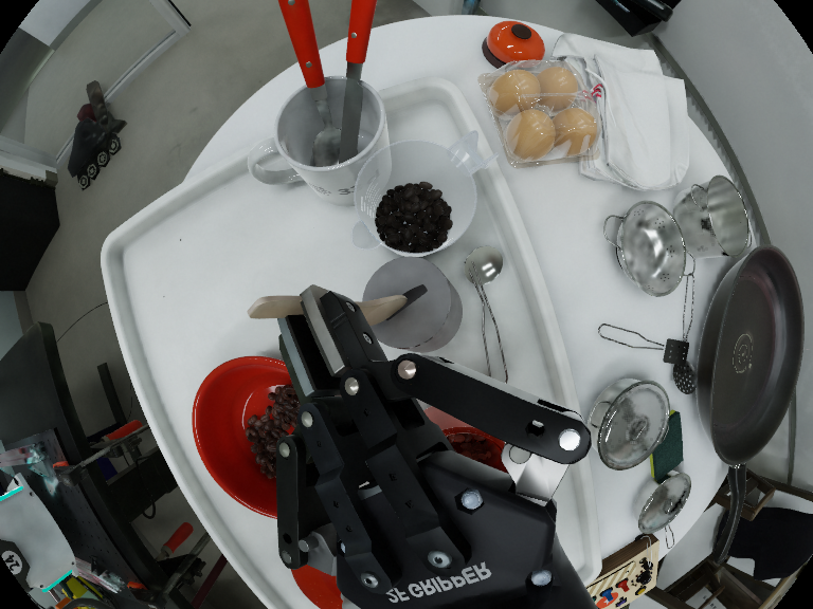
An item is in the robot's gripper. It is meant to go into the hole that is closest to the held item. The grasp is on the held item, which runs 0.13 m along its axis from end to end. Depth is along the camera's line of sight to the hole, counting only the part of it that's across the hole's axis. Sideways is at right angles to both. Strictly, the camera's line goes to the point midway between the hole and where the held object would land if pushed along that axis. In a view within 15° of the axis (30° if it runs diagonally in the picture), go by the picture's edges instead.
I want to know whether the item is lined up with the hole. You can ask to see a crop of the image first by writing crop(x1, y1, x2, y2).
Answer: crop(360, 260, 470, 370)
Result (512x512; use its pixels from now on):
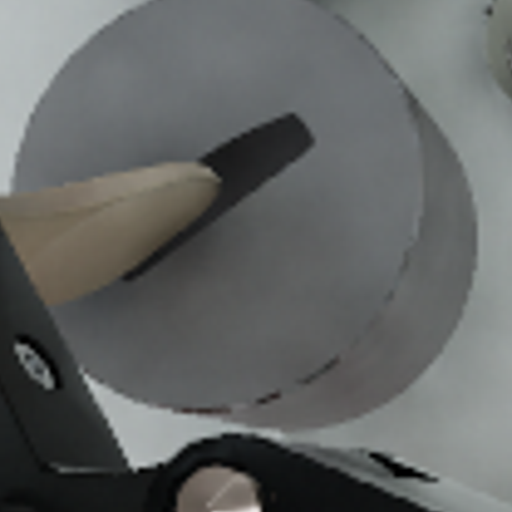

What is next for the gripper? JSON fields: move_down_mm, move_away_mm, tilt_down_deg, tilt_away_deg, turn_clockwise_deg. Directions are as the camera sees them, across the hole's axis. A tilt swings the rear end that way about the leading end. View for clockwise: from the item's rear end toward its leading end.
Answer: {"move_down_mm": -8.4, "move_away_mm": -1.9, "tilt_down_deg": -9, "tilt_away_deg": 5, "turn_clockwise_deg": 0}

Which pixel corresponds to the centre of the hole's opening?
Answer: (205, 191)

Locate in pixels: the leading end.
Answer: (165, 234)

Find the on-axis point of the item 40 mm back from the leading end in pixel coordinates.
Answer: (43, 231)

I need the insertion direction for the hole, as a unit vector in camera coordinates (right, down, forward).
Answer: [0.33, 0.20, 0.92]

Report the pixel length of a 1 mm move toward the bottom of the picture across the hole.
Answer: 6.9

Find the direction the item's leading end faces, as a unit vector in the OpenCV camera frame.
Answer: [0.34, 0.03, 0.94]

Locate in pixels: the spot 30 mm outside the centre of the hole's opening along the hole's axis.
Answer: (125, 142)

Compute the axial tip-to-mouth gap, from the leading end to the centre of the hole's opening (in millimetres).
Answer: 1 mm

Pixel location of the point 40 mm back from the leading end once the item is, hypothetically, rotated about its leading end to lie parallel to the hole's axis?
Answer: (45, 175)

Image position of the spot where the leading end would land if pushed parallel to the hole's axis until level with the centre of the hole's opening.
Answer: (166, 235)
